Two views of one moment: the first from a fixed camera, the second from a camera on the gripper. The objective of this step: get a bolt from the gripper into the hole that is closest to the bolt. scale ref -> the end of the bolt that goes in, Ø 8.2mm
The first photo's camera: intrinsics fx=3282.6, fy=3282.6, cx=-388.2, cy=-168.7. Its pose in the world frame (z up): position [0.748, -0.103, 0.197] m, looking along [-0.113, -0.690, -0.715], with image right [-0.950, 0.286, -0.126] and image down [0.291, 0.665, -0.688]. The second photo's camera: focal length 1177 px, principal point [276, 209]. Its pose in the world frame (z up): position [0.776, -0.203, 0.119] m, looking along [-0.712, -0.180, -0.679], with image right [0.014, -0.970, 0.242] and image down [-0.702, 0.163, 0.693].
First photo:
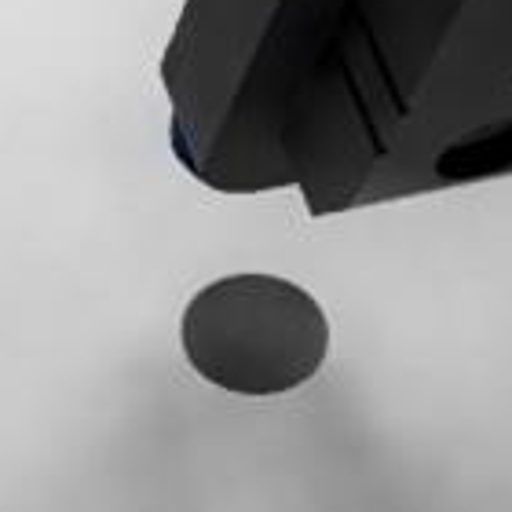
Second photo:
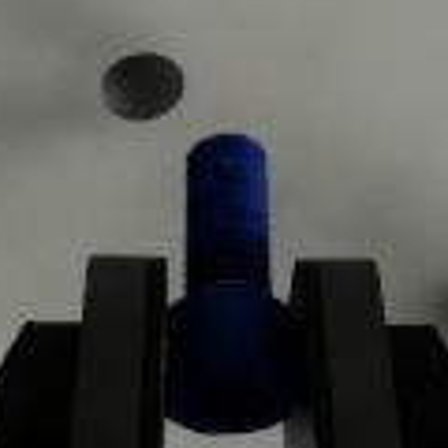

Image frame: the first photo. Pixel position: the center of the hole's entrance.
[254, 332]
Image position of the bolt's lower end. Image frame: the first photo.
[234, 139]
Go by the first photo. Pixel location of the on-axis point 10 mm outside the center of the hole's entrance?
[256, 238]
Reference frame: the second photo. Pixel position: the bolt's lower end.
[226, 158]
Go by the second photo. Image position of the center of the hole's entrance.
[142, 88]
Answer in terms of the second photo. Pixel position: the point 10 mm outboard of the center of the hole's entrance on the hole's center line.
[158, 150]
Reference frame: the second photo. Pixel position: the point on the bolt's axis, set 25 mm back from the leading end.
[229, 370]
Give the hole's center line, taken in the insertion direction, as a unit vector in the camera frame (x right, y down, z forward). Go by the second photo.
[-0.24, -0.69, 0.68]
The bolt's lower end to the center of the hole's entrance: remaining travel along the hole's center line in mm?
11 mm
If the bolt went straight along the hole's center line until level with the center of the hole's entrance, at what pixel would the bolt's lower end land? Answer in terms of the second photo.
[204, 90]
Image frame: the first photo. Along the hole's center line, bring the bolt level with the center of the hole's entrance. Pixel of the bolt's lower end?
[232, 244]
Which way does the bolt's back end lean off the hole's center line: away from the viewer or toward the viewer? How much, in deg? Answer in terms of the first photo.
Toward, 8 degrees
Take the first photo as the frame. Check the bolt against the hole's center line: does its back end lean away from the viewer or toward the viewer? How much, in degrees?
Toward, 8 degrees
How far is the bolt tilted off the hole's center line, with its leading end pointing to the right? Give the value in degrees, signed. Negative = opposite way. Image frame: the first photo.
-11
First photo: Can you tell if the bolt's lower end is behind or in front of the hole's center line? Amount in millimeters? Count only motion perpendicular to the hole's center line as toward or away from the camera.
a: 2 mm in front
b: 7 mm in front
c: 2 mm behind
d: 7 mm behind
d
